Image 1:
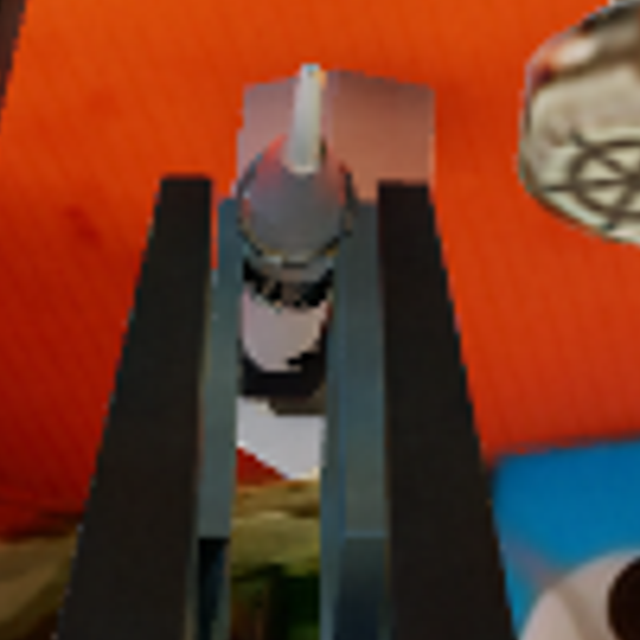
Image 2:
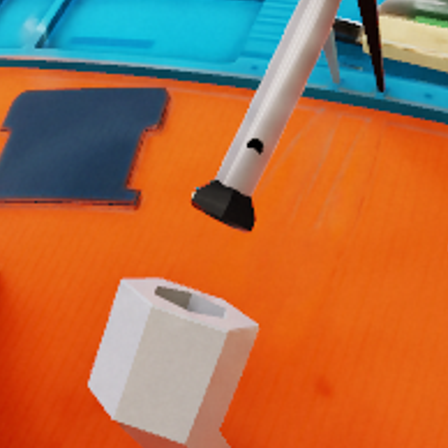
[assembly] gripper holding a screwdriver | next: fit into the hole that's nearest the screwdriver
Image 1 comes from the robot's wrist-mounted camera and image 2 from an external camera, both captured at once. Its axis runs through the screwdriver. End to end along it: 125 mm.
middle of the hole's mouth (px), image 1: [298, 350]
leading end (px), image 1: [278, 341]
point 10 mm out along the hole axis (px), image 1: [289, 346]
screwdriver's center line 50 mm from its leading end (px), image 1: [287, 272]
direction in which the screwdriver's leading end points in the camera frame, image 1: [0.07, 0.31, 0.95]
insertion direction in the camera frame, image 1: [0.20, 0.24, 0.95]
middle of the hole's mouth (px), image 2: [191, 301]
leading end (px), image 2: [218, 218]
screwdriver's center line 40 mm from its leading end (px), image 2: [302, 42]
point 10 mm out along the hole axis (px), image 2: [206, 256]
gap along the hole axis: 18.2 mm
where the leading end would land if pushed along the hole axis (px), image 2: [190, 301]
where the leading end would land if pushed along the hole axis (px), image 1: [296, 350]
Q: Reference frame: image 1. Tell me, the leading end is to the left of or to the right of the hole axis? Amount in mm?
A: left, 0.3 mm
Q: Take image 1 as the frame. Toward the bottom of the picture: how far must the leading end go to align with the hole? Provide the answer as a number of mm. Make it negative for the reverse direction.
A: 0.0
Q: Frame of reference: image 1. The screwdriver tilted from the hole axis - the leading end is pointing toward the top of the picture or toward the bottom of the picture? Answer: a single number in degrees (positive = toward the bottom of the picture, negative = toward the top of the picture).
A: 4
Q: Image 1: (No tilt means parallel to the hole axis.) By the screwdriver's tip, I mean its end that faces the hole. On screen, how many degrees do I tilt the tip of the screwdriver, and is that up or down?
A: 4°, up
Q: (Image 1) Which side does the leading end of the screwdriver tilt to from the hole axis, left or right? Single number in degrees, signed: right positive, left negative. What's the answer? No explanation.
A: -7
